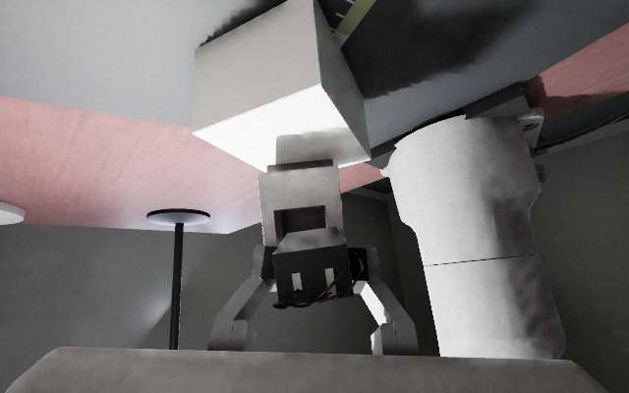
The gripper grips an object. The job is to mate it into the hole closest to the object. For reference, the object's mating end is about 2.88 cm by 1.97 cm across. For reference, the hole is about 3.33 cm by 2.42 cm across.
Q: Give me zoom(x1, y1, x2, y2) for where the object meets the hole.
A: zoom(230, 200, 370, 340)
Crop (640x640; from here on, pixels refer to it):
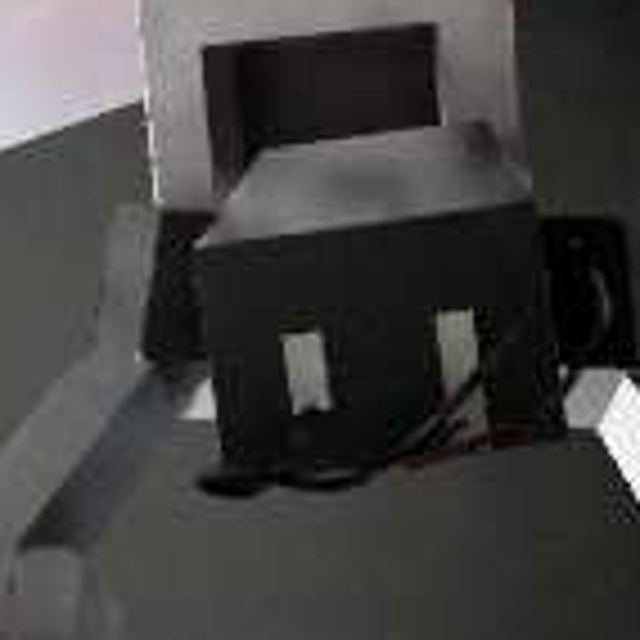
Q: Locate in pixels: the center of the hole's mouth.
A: (326, 120)
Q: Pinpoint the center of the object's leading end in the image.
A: (384, 208)
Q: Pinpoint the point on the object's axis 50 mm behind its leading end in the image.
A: (380, 321)
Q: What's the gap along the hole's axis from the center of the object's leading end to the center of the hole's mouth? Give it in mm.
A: Hard to tell when looking along the axis: about 2 to 21 mm. A look from the side would help.
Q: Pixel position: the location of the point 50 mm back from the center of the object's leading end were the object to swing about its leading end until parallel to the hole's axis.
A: (379, 310)
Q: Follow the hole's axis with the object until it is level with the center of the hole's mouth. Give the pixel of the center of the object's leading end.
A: (385, 187)
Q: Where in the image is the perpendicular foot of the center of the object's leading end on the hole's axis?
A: (319, 134)
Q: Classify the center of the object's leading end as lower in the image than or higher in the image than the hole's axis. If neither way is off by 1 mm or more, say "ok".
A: Lower
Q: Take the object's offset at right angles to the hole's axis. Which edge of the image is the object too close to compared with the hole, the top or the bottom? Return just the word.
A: bottom
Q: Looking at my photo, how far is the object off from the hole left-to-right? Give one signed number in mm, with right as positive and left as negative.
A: +8.2 mm
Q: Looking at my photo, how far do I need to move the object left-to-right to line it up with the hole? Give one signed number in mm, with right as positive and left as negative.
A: -8.2 mm
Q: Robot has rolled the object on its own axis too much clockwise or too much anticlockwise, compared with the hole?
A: anticlockwise
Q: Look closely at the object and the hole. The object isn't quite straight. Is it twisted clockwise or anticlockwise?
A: anticlockwise
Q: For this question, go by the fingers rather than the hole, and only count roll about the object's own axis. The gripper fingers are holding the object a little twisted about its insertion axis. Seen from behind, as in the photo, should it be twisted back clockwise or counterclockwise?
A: Clockwise
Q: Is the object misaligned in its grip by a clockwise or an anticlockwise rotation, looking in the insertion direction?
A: Anticlockwise
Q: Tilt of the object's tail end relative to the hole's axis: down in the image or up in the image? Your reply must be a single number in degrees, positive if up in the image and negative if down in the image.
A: -1
